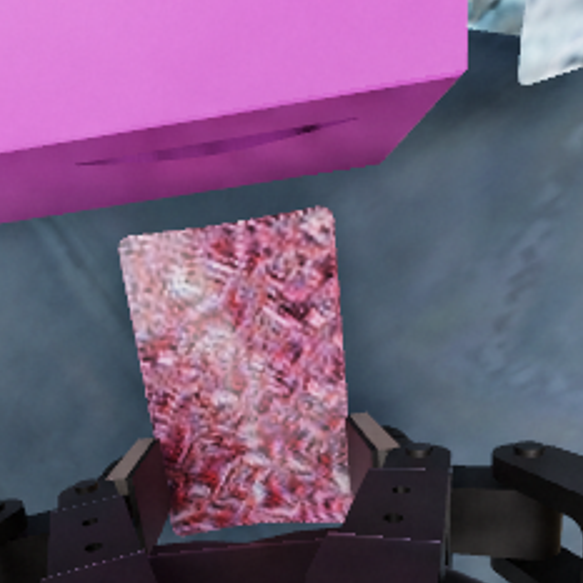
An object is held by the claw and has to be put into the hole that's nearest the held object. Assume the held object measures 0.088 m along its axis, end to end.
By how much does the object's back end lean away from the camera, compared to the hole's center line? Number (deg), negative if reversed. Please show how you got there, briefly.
If it were straight, the object would be seen about 81° from end-on
It's seen about 82° from end-on
Its back end leans 82 - 81 = 1° away from the camera, so its leading end points towards the camera
=> 1
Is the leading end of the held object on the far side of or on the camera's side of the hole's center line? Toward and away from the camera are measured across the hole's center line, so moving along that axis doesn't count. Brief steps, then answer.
Leading end at (222, 222), hole at (215, 148)
Gap along the axis ≈ 10.9 mm
Pushed straight in, it lands at (216, 176)
Its miss has a component of 27.8 px away from the camera
Scale that way ≈ 1.28 px/mm
Offset = 27.8 / 1.28 = 21.7 mm
=> far side
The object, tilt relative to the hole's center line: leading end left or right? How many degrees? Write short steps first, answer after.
Leading end at (222, 222)
50 mm back along its center line: (247, 408)
If it were straight, that would be at (245, 409)
The difference has a component of 1.7 px right
At about 3.47 px/mm, that's 1.7 / 3.47 = 0.5 mm
Its back end leans asin(0.5 / 50) = 1° that way, so its leading end points left
=> 1° left
